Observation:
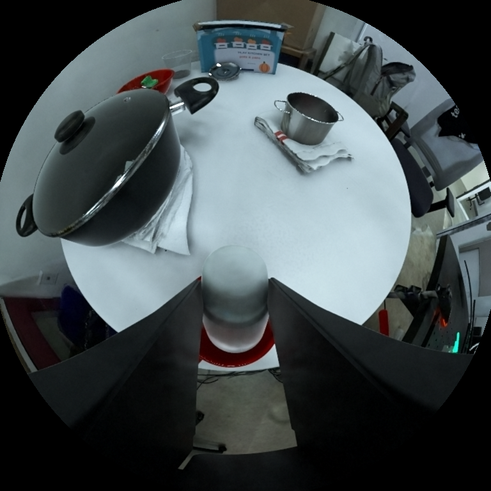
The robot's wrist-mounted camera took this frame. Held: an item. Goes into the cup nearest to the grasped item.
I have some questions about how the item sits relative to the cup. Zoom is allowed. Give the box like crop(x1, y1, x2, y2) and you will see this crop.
crop(110, 220, 320, 430)
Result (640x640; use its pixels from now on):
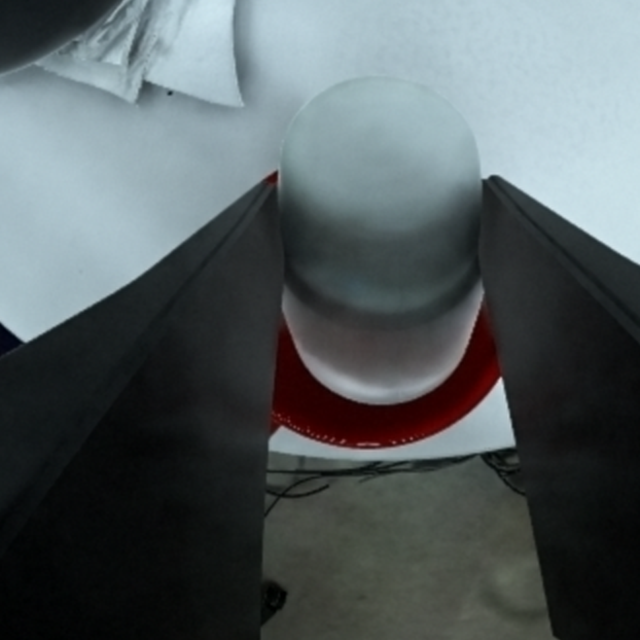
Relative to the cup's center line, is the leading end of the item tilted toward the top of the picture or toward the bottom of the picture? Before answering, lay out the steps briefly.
Leading end at [381, 317]
50 mm back along its center line: [382, 245]
If it were straight, that would be at [386, 388]
The difference has a component of 135.1 px toward the top of the picture
At about 5.82 px/mm, that's 135.1 / 5.82 = 23.2 mm
Its back end leans asin(23.2 / 50) = 28° that way, so its leading end points toward the bottom of the picture
Answer: Down
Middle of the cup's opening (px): [364, 308]
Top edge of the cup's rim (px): [365, 162]
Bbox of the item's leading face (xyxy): [291, 236, 470, 404]
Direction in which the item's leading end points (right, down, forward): [-0.06, 0.64, 0.77]
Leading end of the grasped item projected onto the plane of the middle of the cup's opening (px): [380, 303]
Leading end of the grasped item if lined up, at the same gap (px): [364, 322]
